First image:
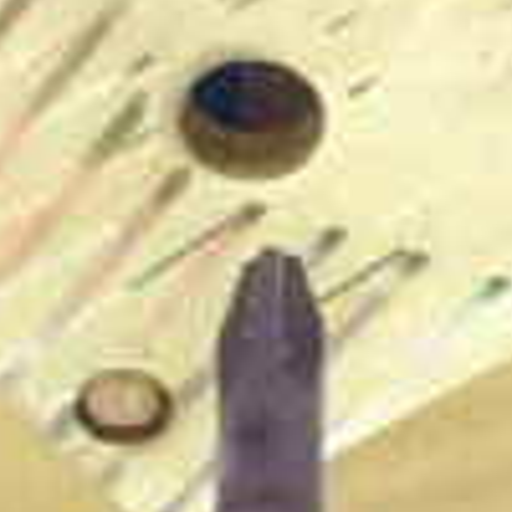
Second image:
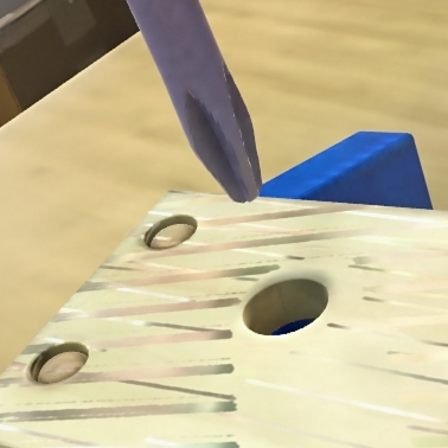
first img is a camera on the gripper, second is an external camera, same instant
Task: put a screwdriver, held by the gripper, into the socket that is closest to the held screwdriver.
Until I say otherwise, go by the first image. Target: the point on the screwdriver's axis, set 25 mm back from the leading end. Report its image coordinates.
(270, 443)

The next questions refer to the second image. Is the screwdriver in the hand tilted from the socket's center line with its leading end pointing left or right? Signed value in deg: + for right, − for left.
3.3

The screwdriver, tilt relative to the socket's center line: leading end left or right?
Right

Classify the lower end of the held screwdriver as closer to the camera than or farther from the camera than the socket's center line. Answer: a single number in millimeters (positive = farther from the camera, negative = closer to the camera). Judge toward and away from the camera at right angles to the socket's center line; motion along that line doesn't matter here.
-2.4

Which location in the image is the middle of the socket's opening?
(285, 305)

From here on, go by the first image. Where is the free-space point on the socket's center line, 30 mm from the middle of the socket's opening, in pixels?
(246, 300)

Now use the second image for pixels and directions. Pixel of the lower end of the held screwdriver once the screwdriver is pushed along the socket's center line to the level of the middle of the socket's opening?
(290, 312)

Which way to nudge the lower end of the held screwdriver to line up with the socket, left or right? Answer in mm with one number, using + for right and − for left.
-0.4

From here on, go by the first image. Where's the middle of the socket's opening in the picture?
(253, 122)

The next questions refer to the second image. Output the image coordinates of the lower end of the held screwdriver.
(248, 195)

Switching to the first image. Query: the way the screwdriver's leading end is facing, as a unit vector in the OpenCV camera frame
[0.00, -0.67, 0.74]

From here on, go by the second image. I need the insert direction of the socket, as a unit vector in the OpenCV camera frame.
[0.31, 0.78, 0.54]

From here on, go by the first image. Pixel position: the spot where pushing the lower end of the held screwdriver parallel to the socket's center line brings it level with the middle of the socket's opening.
(277, 123)

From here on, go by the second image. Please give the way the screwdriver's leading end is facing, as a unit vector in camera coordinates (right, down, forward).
[0.36, 0.75, 0.55]

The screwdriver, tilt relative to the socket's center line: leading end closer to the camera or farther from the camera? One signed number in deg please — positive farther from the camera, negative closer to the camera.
0.9

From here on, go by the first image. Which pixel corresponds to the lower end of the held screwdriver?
(273, 261)

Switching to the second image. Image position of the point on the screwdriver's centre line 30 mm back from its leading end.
(177, 32)

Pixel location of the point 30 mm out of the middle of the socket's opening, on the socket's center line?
(231, 156)

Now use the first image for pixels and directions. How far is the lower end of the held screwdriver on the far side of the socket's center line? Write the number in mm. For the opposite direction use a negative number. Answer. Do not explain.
0.0
